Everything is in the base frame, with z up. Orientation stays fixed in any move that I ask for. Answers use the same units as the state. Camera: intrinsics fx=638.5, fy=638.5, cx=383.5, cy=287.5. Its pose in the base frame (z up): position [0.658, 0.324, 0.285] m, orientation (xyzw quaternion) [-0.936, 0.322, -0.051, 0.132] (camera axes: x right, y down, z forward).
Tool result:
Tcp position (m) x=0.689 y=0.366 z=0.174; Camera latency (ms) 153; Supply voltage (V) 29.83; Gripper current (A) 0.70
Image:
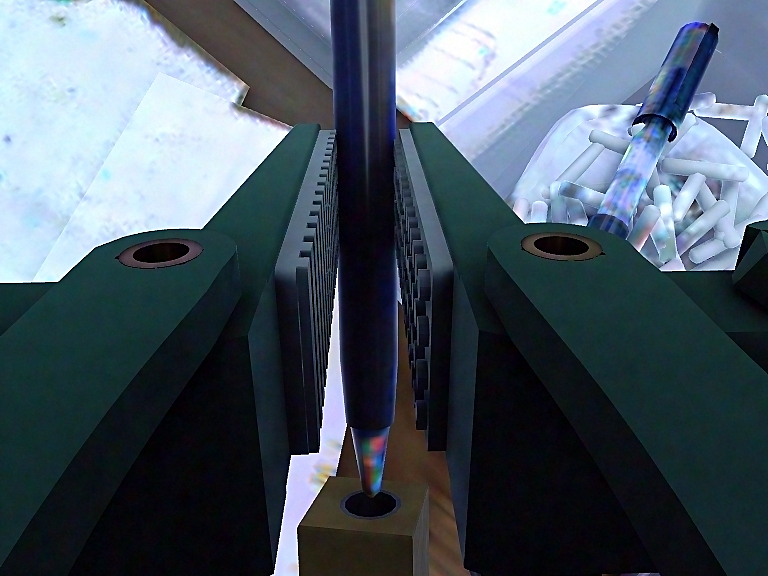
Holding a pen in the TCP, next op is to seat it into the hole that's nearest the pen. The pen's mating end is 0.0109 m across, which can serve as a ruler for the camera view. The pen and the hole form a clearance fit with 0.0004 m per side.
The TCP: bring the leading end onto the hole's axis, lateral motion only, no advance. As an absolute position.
x=0.689 y=0.367 z=0.172
